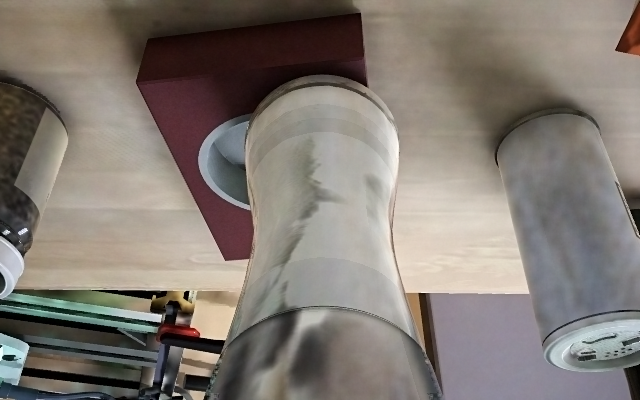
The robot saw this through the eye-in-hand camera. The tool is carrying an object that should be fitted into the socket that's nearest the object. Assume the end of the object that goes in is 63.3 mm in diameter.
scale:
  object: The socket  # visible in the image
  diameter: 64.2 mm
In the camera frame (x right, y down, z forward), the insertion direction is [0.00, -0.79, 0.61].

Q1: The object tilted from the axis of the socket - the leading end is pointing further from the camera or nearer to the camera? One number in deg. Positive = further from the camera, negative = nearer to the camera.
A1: 23
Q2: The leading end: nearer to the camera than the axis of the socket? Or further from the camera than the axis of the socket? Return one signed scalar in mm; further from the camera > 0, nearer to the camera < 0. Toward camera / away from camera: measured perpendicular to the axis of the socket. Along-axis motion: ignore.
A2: -28.1
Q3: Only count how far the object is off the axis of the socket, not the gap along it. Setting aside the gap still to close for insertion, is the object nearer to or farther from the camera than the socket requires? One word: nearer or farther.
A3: nearer
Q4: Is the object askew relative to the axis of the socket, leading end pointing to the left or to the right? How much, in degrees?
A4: right, 1 degree
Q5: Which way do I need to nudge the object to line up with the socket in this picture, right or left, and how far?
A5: Left, 19.1 mm
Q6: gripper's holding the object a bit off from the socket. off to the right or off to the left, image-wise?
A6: to the right
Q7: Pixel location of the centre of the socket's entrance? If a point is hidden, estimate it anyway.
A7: (277, 168)
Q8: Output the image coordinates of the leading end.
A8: (322, 149)
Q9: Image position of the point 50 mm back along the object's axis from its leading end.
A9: (322, 210)
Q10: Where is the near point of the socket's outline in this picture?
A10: (276, 117)
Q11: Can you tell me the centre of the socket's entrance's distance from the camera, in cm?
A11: 27.7 cm
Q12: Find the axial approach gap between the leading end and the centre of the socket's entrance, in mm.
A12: 13.3 mm
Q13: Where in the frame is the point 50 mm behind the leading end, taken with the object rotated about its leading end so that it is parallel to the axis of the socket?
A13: (322, 252)
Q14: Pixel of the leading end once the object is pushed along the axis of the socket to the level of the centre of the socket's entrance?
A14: (322, 126)
